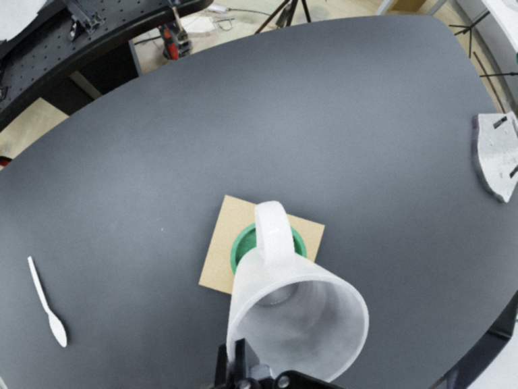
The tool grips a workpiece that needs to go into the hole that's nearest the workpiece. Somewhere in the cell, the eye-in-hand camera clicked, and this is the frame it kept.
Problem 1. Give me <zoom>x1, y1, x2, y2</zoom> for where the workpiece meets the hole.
<zoom>160, 179, 370, 389</zoom>
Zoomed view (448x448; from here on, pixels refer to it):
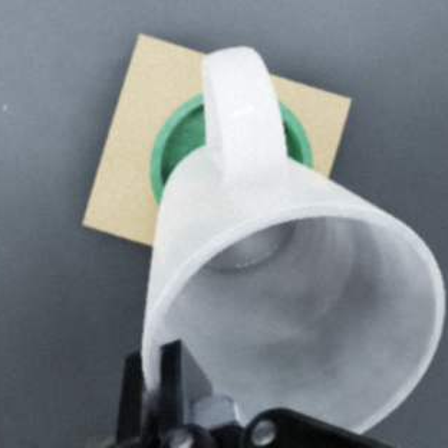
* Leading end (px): (231, 206)
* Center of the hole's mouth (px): (232, 169)
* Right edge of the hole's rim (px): (303, 166)
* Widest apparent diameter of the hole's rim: 145 px
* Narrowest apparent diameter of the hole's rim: 139 px
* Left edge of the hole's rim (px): (159, 169)
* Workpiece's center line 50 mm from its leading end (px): (250, 245)
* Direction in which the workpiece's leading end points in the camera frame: [-0.11, 0.01, 0.99]
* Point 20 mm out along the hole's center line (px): (238, 176)

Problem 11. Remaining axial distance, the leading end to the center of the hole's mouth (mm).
Can't tell exactly from nearly end-on: about 0 to 16 mm. A look from the side would help.
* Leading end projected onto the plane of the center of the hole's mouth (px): (230, 204)

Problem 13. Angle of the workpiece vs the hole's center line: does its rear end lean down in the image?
Yes

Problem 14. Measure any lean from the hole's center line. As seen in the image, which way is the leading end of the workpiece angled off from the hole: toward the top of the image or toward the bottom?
top

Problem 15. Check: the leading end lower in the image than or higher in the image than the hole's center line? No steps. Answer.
Lower

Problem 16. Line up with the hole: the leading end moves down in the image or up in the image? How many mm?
Up, 17.9 mm

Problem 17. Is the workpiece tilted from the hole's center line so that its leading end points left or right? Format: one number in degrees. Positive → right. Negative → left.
-1.6

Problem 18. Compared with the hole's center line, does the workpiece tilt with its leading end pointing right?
No

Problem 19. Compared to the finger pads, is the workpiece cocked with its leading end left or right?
Left
